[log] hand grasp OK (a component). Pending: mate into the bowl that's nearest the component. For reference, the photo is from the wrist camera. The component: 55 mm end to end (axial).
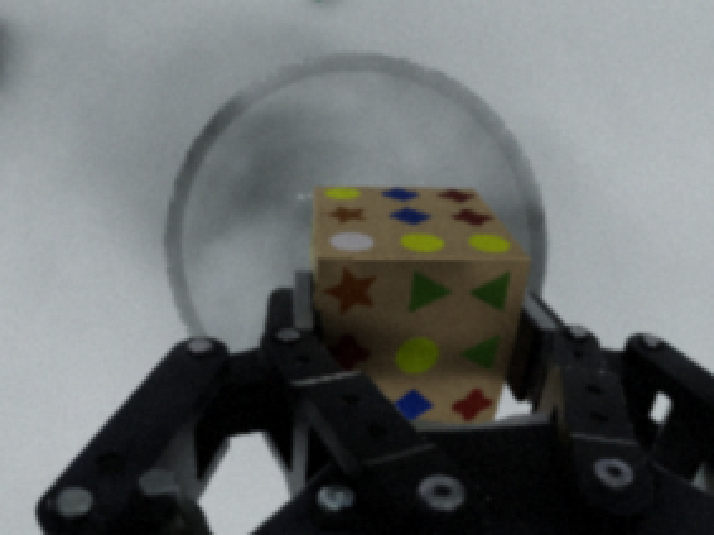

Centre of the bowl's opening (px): [367, 241]
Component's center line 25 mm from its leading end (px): [399, 296]
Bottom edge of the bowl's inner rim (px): [367, 433]
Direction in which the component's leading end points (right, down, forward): [0.04, -0.32, 0.95]
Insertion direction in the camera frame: [-0.04, 0.18, 0.98]
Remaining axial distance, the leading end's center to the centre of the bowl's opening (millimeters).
Can't tell exactly when looking along the axis: probably 12 to 34 mm. A side view would help.
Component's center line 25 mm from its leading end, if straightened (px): [407, 255]
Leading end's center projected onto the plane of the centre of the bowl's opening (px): [376, 263]
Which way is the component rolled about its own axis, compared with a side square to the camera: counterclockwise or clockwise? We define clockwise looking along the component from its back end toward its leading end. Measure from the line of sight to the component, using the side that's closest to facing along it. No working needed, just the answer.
Clockwise
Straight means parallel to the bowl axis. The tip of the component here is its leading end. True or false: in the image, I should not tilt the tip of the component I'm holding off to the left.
False
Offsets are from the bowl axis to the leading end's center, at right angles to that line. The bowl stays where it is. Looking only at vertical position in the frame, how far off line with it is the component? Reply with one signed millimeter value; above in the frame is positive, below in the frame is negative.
-8 mm
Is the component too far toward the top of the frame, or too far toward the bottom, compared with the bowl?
Too far toward the bottom
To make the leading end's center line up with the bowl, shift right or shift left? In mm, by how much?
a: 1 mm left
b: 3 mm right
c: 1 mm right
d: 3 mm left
d
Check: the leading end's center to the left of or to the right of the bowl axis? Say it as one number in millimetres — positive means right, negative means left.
3
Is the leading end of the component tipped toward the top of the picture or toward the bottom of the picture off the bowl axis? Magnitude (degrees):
Up, 29°
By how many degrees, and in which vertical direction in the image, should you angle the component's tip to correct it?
29° down
